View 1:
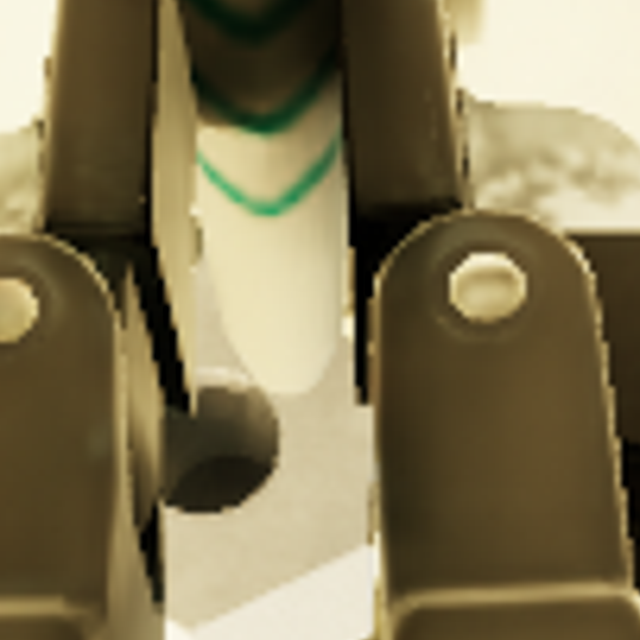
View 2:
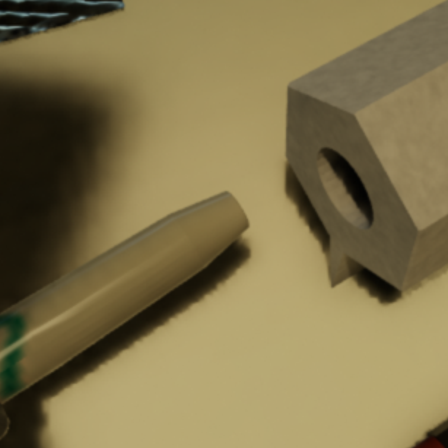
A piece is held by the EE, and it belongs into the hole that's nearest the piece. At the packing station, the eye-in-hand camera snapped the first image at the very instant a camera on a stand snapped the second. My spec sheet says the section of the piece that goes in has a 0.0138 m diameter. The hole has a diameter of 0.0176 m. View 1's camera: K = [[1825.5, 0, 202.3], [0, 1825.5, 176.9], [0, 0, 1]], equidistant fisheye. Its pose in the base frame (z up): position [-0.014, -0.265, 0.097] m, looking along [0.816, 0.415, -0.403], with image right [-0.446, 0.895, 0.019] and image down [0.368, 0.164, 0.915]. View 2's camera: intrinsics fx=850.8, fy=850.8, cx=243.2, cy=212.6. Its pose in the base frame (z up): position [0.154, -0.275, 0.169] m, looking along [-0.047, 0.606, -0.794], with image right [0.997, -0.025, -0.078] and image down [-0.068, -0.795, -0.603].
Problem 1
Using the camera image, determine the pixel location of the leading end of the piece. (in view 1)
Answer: (288, 358)
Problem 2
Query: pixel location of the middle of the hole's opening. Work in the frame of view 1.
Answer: (204, 439)
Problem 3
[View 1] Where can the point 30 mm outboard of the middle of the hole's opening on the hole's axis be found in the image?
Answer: (177, 359)
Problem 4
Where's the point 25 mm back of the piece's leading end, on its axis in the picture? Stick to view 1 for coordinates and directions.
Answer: (278, 250)
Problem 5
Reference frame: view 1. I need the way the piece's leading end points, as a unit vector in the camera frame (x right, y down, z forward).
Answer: [0.08, 0.49, 0.87]
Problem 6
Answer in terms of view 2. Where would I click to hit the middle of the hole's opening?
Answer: (344, 189)
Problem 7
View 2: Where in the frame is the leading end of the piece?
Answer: (238, 208)
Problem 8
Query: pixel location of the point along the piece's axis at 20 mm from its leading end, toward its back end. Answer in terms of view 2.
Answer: (150, 263)
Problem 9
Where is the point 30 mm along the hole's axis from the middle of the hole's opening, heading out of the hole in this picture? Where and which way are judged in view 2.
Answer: (211, 266)
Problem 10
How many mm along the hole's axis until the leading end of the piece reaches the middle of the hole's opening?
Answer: 17.7 mm
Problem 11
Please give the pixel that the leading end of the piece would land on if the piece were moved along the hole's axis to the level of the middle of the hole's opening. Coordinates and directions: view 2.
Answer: (312, 167)
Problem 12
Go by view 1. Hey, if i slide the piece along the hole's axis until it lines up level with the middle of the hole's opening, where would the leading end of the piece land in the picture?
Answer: (295, 406)
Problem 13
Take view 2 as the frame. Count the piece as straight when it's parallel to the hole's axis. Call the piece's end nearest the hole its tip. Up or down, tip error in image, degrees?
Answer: Up 3°
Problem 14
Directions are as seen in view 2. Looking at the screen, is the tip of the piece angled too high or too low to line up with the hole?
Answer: Too high
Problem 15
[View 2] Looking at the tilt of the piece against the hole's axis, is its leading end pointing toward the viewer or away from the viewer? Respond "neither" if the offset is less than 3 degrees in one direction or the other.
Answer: toward
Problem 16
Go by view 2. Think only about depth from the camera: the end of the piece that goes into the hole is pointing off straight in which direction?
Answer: Toward the camera
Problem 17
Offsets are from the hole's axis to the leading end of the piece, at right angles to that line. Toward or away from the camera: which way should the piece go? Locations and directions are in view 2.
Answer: Toward the camera
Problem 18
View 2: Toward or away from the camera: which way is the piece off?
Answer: Away from the camera
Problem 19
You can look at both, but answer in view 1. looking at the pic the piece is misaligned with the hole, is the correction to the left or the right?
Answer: to the left
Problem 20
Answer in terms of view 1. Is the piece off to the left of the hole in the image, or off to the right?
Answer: It's off to the right.
